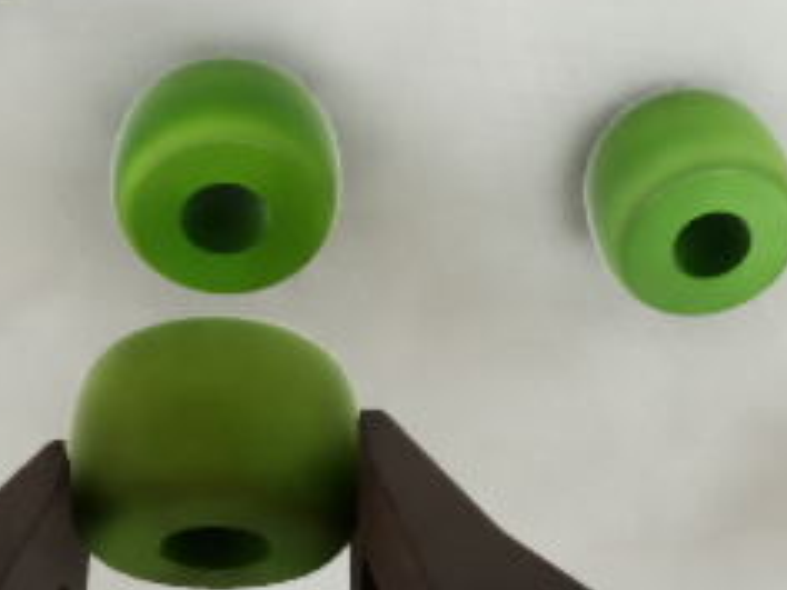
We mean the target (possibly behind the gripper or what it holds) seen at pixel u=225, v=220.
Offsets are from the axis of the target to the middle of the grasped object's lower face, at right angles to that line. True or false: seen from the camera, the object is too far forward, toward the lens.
True
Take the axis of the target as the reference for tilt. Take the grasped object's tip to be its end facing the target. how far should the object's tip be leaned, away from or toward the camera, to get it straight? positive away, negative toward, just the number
+17°
